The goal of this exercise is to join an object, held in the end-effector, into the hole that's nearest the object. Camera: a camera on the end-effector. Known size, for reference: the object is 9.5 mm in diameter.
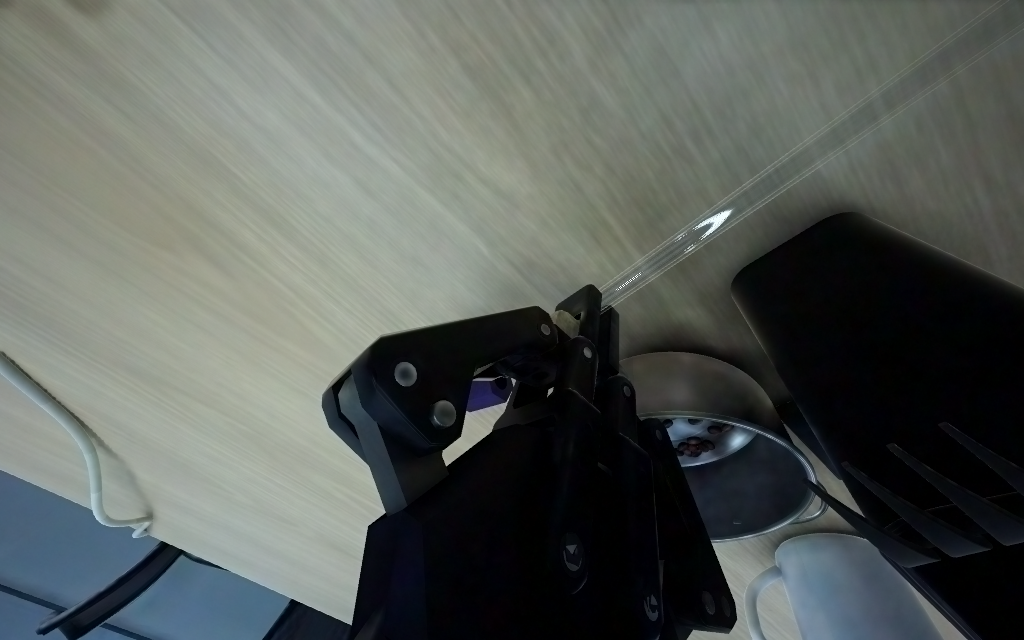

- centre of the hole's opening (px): (500, 378)
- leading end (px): (502, 370)
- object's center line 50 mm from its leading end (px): (578, 316)
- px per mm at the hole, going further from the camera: 1.0
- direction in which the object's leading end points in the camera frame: [-0.69, 0.54, 0.47]
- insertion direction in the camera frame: [-0.82, 0.33, 0.46]
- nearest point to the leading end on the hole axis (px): (506, 376)
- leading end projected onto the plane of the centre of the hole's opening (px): (495, 372)

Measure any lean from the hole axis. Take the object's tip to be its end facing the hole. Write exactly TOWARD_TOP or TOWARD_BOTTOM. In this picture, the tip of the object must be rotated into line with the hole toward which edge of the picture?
TOWARD_TOP

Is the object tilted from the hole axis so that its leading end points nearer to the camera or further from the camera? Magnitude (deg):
further, 4 deg

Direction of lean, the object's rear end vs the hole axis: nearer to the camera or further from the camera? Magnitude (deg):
nearer, 4 deg
